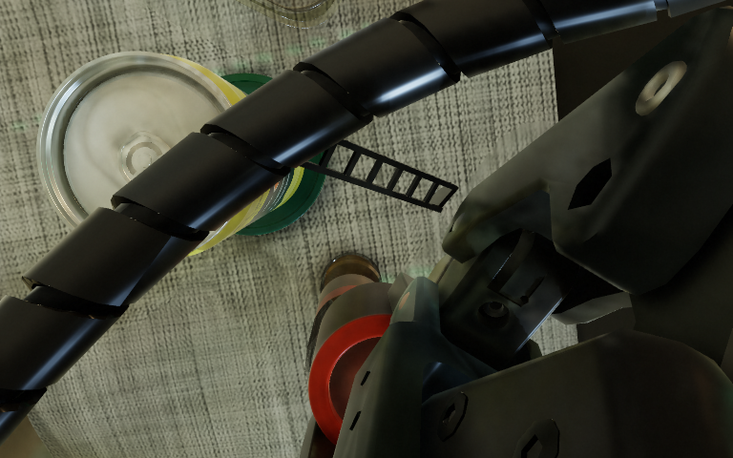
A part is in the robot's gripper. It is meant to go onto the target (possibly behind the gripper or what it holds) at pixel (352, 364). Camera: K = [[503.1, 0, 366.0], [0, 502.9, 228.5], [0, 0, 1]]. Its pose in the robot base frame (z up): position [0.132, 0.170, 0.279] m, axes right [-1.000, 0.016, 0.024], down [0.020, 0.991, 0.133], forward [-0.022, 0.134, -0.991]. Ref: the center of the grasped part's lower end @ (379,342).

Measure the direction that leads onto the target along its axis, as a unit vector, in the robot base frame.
[0.00, 0.00, -1.00]

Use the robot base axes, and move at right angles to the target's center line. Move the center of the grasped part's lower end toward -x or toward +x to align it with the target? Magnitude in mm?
+x, 8.9 mm

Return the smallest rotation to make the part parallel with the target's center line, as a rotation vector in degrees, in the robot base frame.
[-4, -1, 0]

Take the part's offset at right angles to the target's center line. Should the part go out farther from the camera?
Yes

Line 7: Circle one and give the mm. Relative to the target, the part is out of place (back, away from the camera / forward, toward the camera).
Forward, toward the camera, 12.3 mm

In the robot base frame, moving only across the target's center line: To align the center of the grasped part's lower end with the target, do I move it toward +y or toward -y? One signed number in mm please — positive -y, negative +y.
-12.7

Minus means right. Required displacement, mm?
9.3 mm

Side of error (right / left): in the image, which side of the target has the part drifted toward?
Right

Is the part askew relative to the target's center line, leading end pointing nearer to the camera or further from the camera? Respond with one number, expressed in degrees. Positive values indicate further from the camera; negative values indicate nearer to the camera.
+4

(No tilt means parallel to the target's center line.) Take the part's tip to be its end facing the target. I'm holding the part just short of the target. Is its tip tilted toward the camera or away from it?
Away from the camera.
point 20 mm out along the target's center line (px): (352,391)
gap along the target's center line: 12.6 mm
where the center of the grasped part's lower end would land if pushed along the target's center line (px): (377,328)
